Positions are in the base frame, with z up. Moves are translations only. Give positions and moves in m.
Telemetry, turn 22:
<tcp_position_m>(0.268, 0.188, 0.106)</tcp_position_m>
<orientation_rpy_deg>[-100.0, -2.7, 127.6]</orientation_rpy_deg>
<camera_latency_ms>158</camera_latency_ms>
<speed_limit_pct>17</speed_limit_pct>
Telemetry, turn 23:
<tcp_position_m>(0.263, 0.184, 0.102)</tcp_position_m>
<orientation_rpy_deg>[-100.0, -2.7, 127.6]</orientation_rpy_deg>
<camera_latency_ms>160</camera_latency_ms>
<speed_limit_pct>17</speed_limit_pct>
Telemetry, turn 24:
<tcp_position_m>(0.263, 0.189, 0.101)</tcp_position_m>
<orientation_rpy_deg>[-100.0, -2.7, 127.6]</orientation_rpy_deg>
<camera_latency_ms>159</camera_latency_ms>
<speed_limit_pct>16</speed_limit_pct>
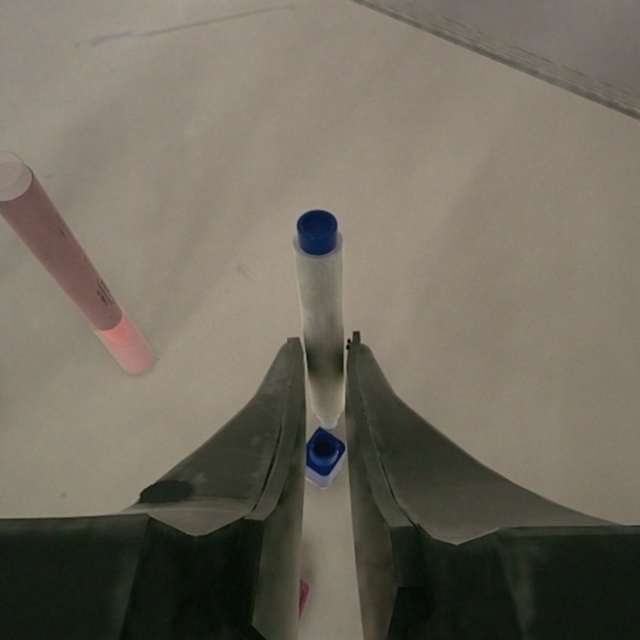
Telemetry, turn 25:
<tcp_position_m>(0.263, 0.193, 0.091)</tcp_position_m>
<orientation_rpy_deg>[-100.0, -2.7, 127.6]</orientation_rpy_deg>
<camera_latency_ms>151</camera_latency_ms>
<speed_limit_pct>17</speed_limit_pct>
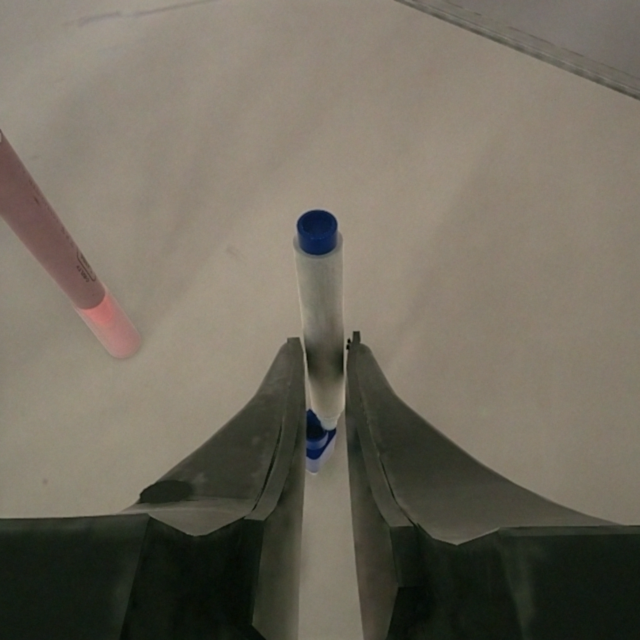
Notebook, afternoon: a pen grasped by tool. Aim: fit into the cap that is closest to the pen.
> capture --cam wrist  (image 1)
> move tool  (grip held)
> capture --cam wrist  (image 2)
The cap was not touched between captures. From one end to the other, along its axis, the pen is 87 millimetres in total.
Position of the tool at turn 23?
(0.263, 0.184, 0.102)
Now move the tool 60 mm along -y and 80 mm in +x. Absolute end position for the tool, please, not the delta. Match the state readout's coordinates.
(0.343, 0.133, 0.091)
